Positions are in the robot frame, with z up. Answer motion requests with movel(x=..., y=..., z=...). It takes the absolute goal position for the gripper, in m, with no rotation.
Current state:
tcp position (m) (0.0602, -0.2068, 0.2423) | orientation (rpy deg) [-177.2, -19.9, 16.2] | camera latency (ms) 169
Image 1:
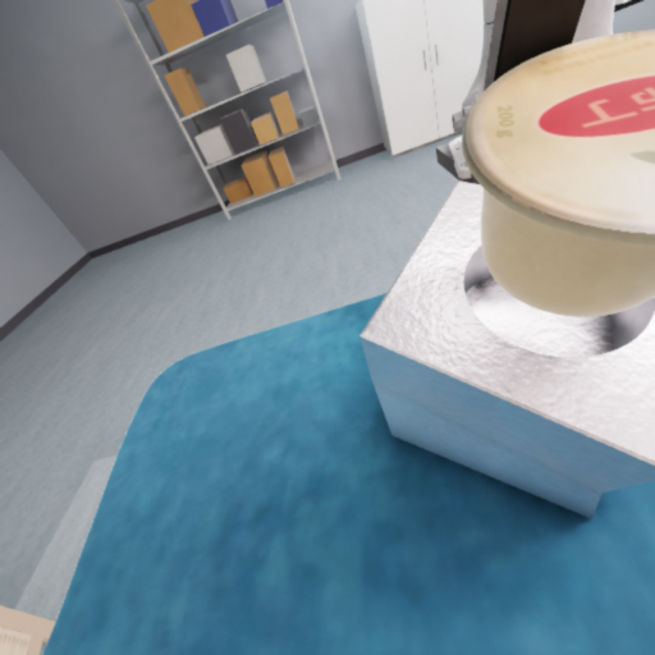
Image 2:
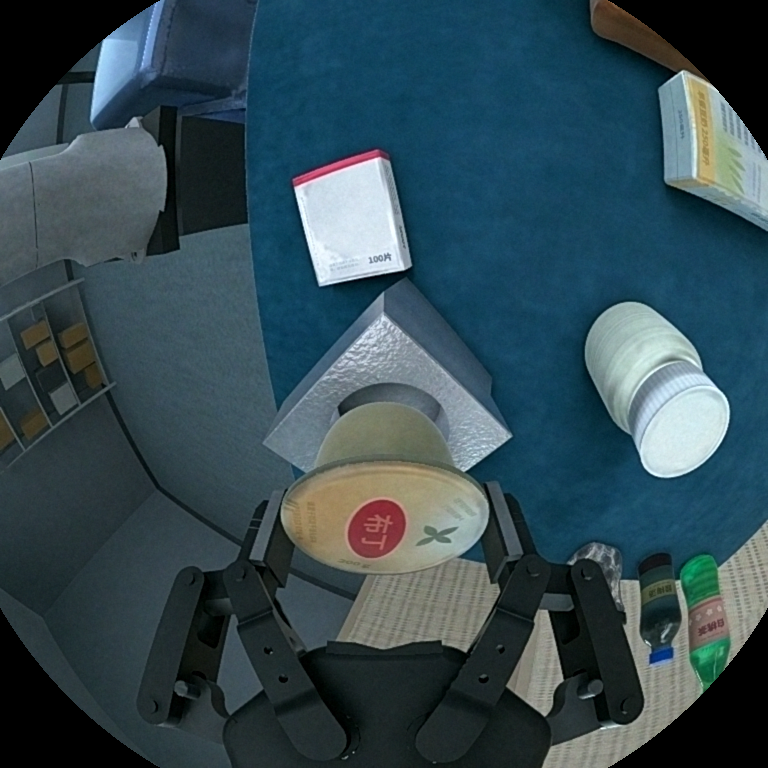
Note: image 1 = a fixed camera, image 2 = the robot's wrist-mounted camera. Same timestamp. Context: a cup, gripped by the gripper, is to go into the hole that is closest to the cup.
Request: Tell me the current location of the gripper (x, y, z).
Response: (0.0602, -0.2068, 0.2423)
